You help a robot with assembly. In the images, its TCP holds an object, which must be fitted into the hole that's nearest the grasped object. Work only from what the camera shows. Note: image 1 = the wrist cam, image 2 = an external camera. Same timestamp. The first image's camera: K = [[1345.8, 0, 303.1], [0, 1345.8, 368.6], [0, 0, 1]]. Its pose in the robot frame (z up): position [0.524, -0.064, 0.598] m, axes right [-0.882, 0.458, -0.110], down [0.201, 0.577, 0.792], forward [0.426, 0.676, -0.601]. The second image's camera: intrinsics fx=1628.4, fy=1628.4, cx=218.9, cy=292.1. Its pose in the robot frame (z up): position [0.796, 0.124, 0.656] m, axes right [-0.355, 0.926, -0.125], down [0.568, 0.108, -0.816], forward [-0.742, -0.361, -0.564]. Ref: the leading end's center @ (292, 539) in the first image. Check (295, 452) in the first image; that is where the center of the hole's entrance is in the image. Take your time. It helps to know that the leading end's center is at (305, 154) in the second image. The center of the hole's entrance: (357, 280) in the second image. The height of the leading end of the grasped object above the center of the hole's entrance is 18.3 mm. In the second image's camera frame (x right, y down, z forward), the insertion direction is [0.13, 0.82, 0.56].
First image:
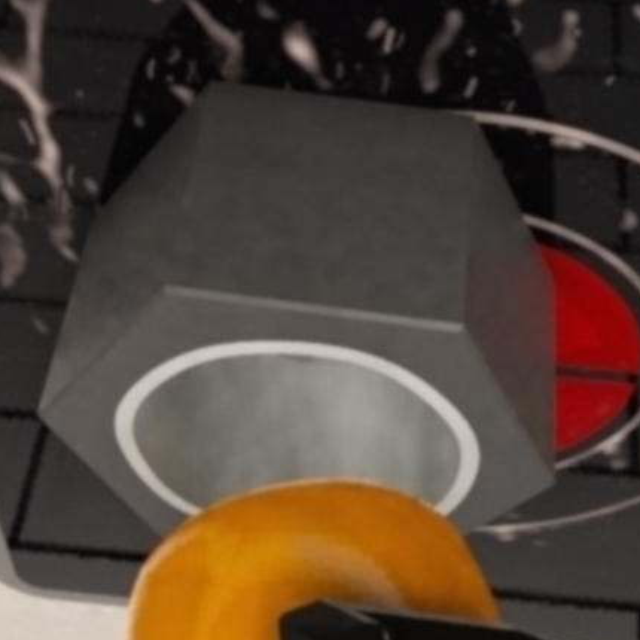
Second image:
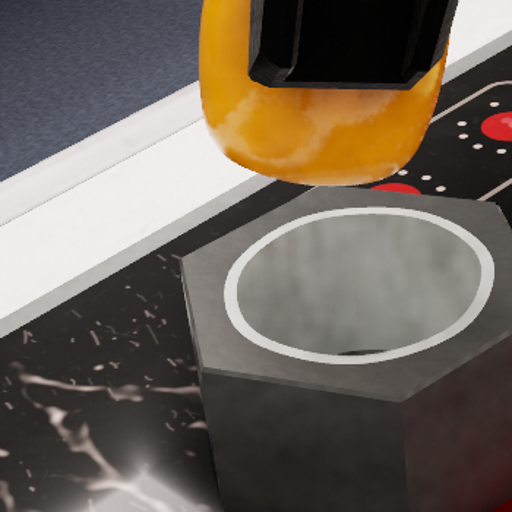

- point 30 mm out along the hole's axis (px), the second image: (341, 114)
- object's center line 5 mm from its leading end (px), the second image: (310, 125)
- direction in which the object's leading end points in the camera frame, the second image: [-0.12, 0.88, 0.46]
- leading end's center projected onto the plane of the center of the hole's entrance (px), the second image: (315, 250)
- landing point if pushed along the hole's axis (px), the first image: (311, 399)
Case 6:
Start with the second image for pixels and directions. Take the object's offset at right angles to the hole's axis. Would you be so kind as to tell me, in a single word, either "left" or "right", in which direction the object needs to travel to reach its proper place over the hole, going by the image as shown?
right
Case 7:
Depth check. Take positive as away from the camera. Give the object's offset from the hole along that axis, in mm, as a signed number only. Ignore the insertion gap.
+9.6
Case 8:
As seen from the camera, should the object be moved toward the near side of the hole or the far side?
near
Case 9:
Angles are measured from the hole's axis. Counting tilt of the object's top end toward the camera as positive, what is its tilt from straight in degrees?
-7°
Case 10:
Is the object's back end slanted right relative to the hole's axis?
yes
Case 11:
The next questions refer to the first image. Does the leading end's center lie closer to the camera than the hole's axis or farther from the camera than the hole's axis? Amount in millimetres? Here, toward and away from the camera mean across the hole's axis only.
11.3 mm closer
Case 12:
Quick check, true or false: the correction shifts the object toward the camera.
False
